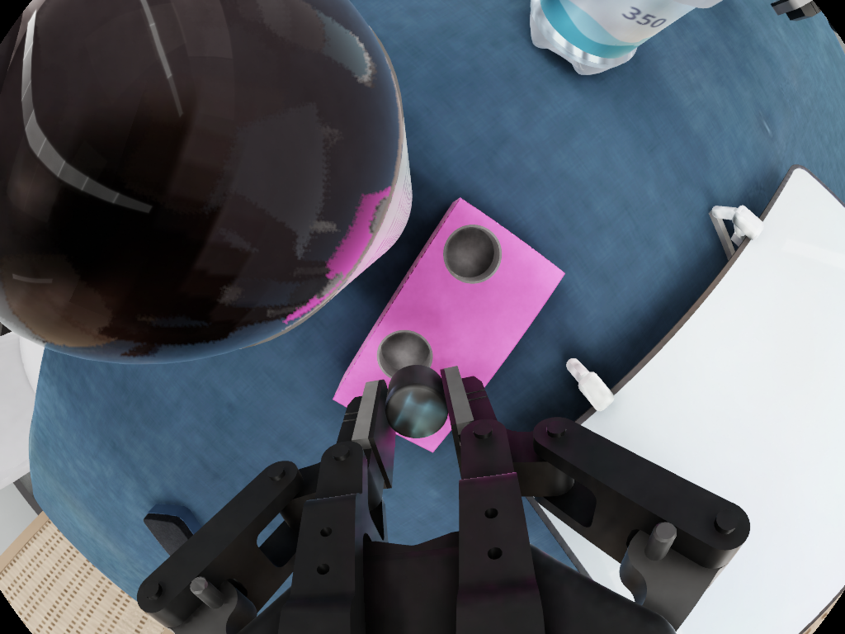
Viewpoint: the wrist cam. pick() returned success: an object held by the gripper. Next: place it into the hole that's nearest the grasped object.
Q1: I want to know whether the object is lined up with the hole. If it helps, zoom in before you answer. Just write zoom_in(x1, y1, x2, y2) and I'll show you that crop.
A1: zoom_in(350, 310, 500, 460)
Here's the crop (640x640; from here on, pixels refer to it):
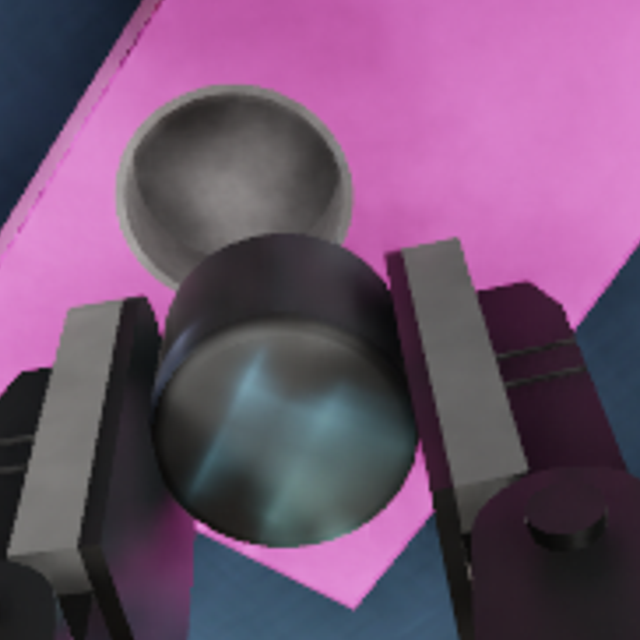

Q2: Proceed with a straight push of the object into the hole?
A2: Not yet. Shift the object 5.4 mm left and 5.6 mm towards the camera. Then push it straight in.
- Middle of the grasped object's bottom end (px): [283, 343]
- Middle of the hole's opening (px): [233, 198]
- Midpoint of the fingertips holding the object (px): [287, 404]
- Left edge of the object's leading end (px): [163, 338]
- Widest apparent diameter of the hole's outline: 219 px
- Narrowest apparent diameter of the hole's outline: 204 px
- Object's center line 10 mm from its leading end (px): [283, 395]
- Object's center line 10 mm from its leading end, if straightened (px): [284, 395]
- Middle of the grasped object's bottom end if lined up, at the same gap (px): [226, 286]
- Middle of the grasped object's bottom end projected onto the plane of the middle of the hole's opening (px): [283, 250]
